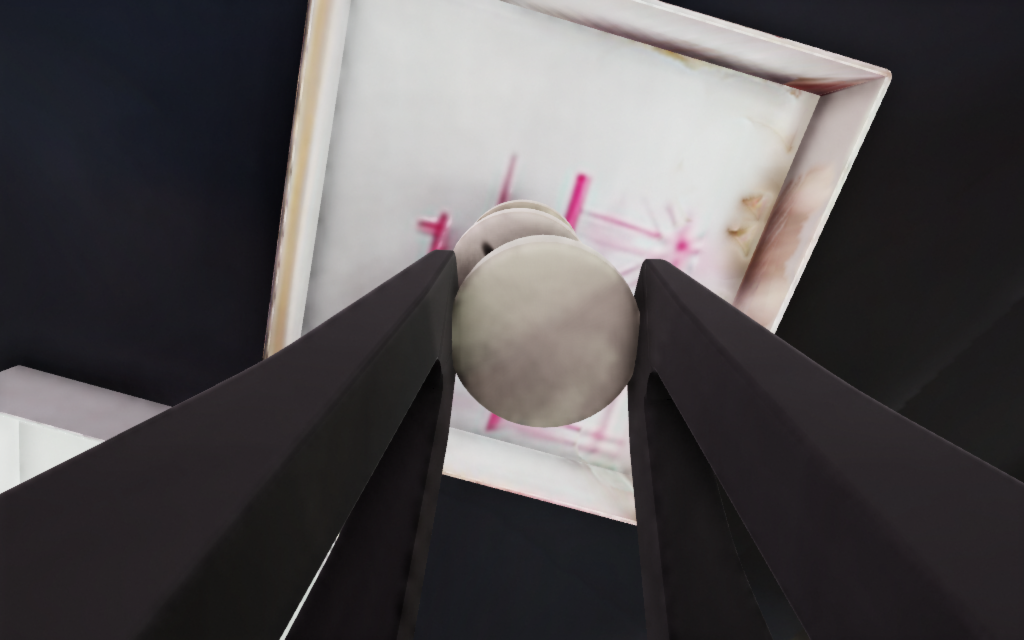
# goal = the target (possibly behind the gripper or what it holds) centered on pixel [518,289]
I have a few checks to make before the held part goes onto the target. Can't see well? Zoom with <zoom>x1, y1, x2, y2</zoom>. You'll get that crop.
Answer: <zoom>380, 180, 750, 550</zoom>
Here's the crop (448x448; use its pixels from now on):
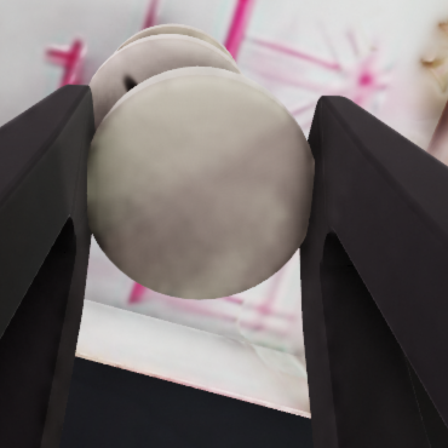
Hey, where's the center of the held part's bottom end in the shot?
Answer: (197, 169)
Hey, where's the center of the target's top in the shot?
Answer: (168, 132)
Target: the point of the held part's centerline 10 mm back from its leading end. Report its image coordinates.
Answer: (198, 193)
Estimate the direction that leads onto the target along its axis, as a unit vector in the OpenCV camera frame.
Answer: [0.05, -0.28, 0.96]
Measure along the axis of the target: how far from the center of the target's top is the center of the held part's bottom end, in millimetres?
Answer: Unclear from nearly end-on: probably 1 to 12 mm. A side view would help.
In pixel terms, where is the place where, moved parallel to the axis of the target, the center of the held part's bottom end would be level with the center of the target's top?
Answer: (196, 149)
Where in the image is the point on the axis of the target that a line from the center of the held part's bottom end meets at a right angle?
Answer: (165, 150)
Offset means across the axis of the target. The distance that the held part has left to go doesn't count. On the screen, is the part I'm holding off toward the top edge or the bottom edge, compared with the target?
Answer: bottom
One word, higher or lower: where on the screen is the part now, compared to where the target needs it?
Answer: lower
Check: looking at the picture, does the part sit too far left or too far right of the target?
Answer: Too far right
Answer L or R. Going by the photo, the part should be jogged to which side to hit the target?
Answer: L
